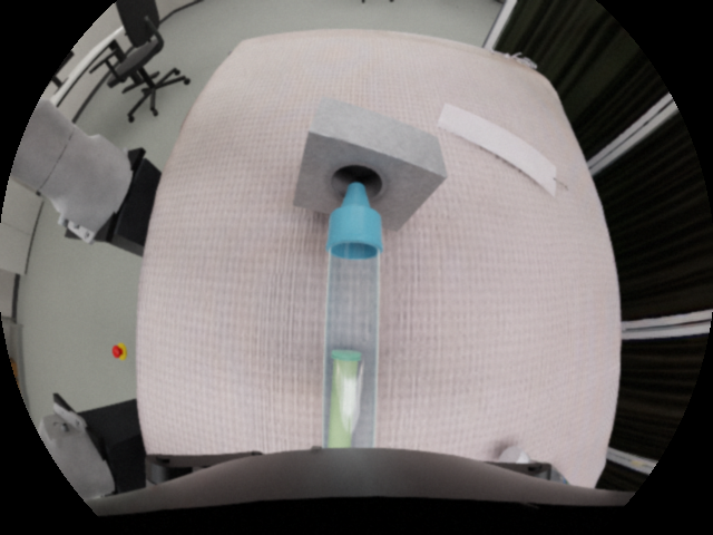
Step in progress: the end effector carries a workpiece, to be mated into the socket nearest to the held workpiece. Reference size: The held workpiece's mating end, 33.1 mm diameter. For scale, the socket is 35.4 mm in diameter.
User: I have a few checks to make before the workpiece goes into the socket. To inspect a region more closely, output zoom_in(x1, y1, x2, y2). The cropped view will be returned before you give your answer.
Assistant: zoom_in(270, 120, 510, 360)
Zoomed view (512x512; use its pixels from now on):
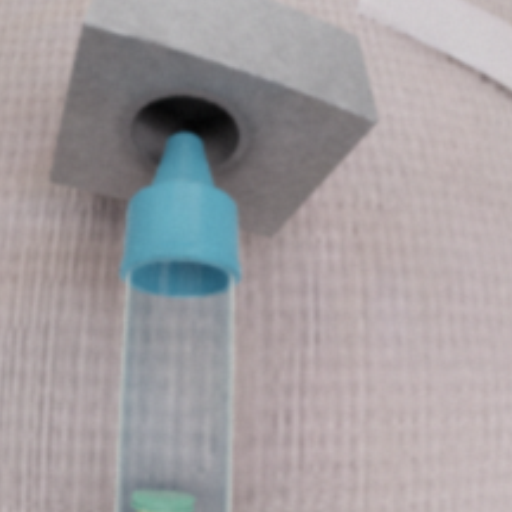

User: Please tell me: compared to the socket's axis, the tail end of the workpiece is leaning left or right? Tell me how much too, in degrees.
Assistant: right, 3°

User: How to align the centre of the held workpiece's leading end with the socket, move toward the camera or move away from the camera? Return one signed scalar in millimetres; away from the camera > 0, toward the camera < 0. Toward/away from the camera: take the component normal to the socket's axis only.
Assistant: 0

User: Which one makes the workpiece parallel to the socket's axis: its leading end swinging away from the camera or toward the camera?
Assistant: away

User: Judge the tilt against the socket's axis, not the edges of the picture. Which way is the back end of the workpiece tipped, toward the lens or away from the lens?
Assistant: Away from the lens
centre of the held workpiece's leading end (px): [184, 140]
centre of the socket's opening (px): [184, 136]
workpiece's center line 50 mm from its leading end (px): [179, 287]
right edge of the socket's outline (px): [238, 142]
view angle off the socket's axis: 46°
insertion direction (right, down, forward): [0.07, -0.91, 0.42]
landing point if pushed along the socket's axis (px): [185, 137]
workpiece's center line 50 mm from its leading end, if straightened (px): [171, 276]
